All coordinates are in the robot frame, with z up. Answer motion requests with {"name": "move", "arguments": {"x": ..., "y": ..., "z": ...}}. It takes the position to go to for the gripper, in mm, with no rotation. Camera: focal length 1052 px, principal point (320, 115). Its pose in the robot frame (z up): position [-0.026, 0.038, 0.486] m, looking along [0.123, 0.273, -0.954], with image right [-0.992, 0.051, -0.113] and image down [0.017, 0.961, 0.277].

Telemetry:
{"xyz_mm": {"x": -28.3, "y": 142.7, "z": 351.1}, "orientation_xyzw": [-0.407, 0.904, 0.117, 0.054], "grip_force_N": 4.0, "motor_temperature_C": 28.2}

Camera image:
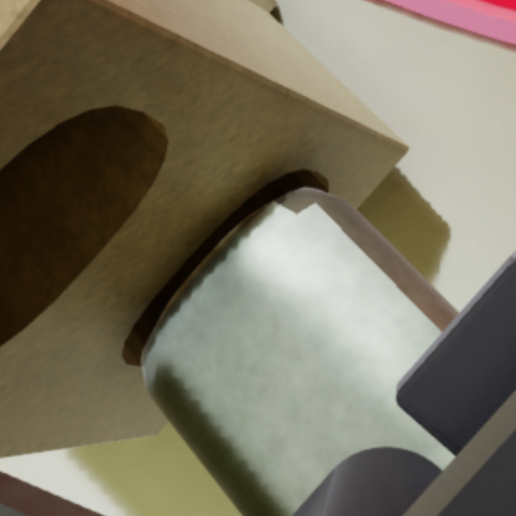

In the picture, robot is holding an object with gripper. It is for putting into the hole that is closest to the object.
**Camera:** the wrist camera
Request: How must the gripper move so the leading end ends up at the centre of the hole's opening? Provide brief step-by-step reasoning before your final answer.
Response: Now at {"x": -28.3, "y": 142.7, "z": 351.1}
Move by {"x": 0.4, "y": 2.1, "z": -3.9}
x: -28.3 + 0.4 = -27.9
y: 142.7 + 2.1 = 144.8
z: 351.1 - 3.9 = 347.2
=> {"name": "move", "arguments": {"x": -27.9, "y": 144.8, "z": 347.2}}
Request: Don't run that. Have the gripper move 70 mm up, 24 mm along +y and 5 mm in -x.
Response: {"name": "move", "arguments": {"x": -33.3, "y": 166.7, "z": 421.1}}
